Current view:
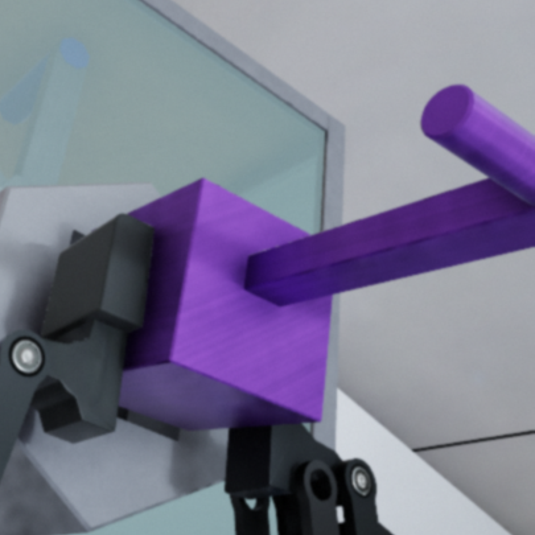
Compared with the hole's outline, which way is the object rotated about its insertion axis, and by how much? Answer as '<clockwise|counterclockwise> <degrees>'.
counterclockwise 2
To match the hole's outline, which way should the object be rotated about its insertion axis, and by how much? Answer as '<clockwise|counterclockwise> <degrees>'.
clockwise 2
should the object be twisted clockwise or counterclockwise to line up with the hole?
clockwise
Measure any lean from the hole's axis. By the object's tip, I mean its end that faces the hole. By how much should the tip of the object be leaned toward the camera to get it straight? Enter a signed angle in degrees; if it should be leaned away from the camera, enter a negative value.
5°
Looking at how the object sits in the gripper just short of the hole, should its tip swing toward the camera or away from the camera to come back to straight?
Its tip should swing 5° toward the camera.
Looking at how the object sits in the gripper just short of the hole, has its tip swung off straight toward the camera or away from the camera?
Its tip has swung 5° away from the camera.
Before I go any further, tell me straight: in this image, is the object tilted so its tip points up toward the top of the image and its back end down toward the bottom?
Yes
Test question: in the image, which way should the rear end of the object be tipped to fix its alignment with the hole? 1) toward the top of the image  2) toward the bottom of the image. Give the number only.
1
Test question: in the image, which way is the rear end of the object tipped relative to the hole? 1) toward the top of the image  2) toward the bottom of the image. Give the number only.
2
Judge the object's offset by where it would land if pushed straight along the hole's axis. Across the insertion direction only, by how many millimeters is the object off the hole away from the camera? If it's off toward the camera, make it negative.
+0.8 mm
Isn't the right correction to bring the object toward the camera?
Yes
